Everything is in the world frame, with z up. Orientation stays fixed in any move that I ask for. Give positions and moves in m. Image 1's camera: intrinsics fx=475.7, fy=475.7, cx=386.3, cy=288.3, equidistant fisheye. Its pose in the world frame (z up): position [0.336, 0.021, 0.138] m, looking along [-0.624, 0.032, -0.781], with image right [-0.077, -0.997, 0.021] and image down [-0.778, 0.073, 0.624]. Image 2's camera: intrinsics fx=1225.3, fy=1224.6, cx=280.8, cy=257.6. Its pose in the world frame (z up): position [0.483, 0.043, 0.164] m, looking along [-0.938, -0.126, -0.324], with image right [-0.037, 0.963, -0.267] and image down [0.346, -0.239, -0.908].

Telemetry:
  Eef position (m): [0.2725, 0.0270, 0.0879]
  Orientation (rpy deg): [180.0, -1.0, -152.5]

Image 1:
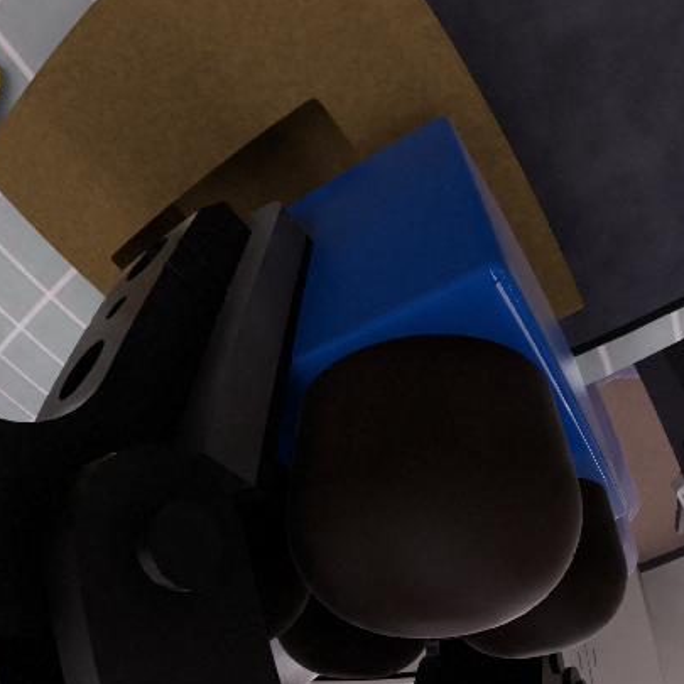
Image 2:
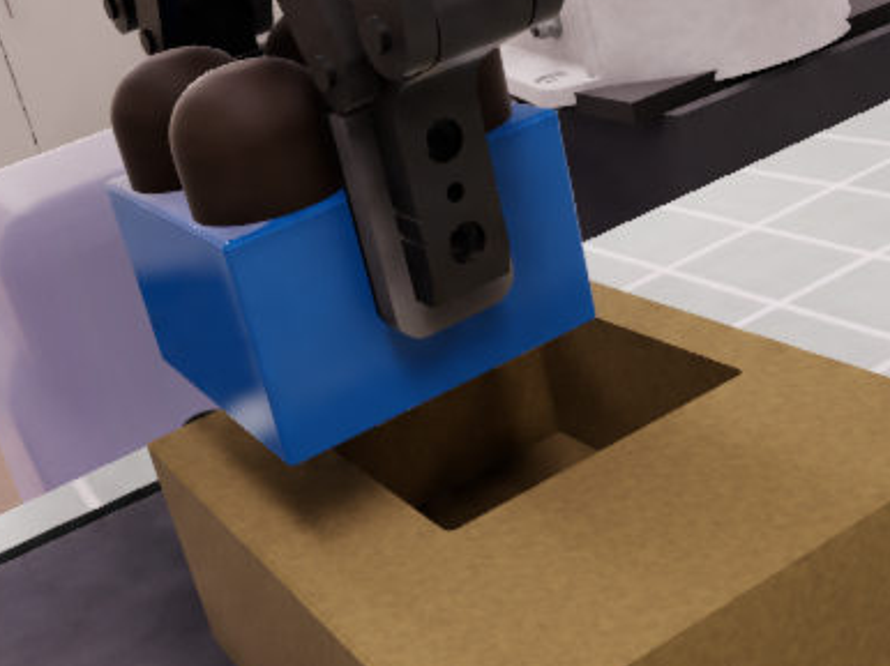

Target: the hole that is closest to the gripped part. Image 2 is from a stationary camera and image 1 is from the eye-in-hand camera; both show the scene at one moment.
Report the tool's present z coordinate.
0.0879 m
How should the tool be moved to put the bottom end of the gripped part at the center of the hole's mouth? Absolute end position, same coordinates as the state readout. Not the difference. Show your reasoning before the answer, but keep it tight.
Now at [0.2725, 0.0270, 0.0879]
Move by [-0.0020, 0.0213, -0.0181]
x: 0.2725 - 0.0020 = 0.2705
y: 0.0270 + 0.0213 = 0.0483
z: 0.0879 - 0.0181 = 0.0698
=> [0.2705, 0.0483, 0.0698]
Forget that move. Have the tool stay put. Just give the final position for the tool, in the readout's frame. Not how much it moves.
[0.2725, 0.0270, 0.0879]
